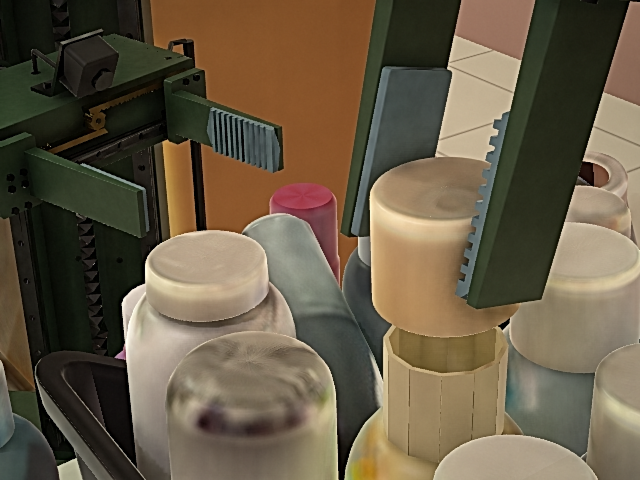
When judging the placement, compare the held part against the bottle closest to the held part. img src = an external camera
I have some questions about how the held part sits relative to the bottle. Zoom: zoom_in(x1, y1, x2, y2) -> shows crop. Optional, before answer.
zoom_in(290, 170, 580, 460)
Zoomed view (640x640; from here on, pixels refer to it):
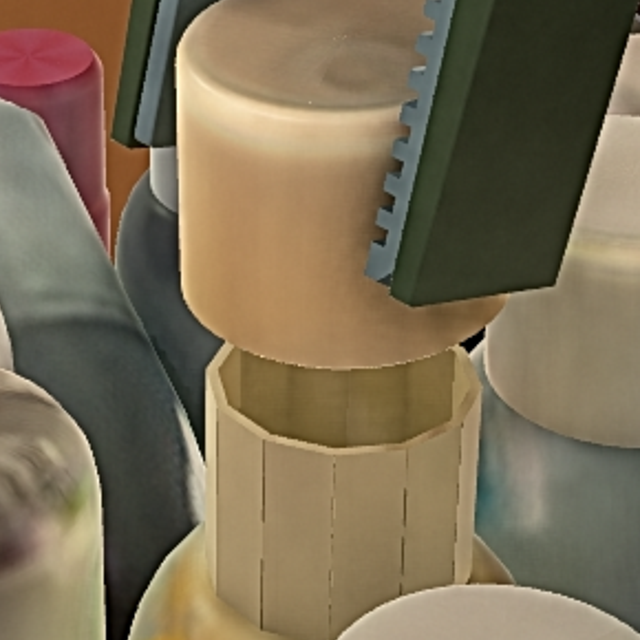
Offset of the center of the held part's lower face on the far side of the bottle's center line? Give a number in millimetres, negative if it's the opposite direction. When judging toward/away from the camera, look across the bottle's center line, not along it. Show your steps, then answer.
Lower end at (346, 278), bottle at (343, 377)
Gap along the axis ≈ 16.2 mm
Pushed straight on, it lands at (342, 392)
Its miss has a component of 14.7 px towards the camera
Scale that way ≈ 4.41 px/mm
Offset = 14.7 / 4.41 = 3.3 mm
Final answer: -3.3
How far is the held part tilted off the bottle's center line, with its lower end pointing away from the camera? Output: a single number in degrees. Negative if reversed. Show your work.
If it were straight, the held part would be seen about 59° from end-on
It's seen about 58° from end-on
Its top leans 59 - 58 = 1° towards the camera, so its lower end points away from the camera
Final answer: 1
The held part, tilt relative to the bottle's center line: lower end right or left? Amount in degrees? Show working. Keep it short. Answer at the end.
Lower end at (346, 278)
30 mm back along its center line: (341, 56)
If it were straight, that would be at (353, 53)
The difference has a component of 11.6 px left
At about 8.76 px/mm, that's 11.6 / 8.76 = 1.3 mm
Its top leans asin(1.3 / 30) = 2° that way, so its lower end points right
Final answer: 2 degrees right
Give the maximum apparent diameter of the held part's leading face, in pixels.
331
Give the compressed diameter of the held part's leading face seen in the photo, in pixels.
176
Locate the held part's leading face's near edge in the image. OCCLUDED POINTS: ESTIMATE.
(343, 371)
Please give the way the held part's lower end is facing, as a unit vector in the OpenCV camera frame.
[0.07, 0.87, 0.49]
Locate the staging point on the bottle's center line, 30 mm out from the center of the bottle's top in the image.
(350, 164)
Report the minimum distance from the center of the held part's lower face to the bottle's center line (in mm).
3.3
